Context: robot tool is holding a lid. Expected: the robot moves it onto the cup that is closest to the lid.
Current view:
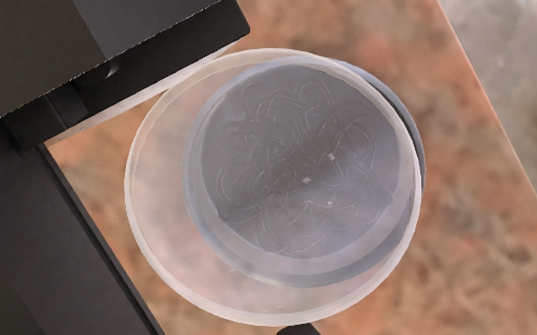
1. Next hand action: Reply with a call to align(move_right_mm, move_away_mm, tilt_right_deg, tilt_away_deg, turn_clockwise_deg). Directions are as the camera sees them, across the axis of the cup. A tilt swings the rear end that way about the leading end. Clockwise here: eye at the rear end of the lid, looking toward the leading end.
align(10.1, 4.3, 1, -3, 0)

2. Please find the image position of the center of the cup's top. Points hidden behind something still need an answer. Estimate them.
x=302, y=177

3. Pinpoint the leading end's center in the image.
x=270, y=189

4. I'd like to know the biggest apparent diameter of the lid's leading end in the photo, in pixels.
286

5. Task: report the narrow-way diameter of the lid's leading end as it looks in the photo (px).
265

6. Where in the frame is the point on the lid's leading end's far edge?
x=291, y=313

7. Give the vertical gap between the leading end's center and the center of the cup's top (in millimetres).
16.8

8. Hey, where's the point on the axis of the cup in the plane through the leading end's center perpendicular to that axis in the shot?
x=307, y=198

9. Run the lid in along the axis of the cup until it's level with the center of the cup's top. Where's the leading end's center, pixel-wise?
x=269, y=170
